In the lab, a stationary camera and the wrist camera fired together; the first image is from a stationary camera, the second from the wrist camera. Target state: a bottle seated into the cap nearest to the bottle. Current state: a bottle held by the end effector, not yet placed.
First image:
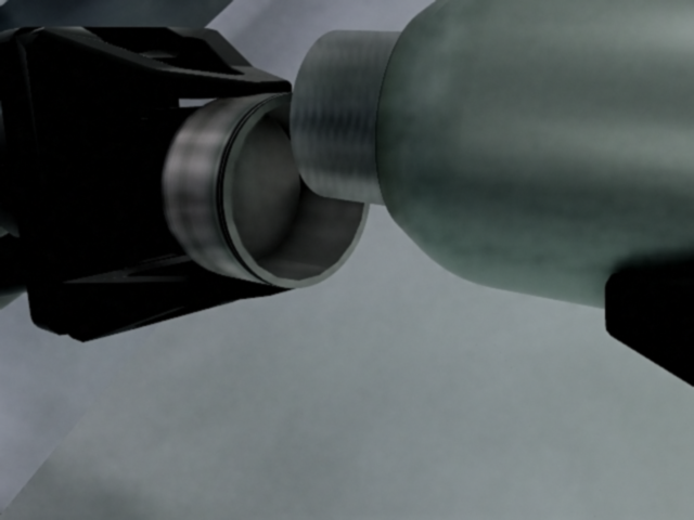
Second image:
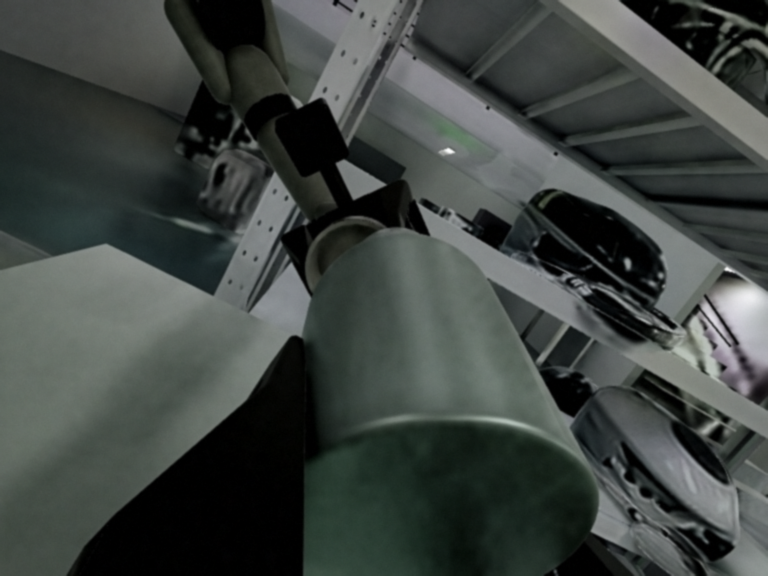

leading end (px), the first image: (337, 115)
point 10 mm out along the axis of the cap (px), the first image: (328, 193)
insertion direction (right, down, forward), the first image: [-0.70, -0.11, 0.71]

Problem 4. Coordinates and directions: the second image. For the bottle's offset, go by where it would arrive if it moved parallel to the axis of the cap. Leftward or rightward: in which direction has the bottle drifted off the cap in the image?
Rightward

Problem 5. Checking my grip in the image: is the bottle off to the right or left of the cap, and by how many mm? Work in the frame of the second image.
Right, 19.9 mm

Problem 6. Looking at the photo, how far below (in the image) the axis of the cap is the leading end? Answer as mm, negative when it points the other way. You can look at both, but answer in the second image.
-3.0

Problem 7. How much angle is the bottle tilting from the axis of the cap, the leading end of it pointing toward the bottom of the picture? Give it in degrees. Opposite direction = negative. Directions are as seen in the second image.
-15

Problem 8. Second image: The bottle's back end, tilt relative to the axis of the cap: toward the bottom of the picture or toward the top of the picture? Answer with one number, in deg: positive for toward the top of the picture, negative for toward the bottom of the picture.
-15
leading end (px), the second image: (395, 267)
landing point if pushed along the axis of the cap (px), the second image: (394, 264)
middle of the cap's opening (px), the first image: (302, 191)
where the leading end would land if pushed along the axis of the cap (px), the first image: (314, 115)
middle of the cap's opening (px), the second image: (355, 270)

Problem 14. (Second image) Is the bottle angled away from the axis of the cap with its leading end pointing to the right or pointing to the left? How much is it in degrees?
1° left
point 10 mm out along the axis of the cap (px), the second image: (354, 274)
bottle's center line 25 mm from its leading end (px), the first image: (425, 123)
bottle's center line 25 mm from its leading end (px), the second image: (398, 294)
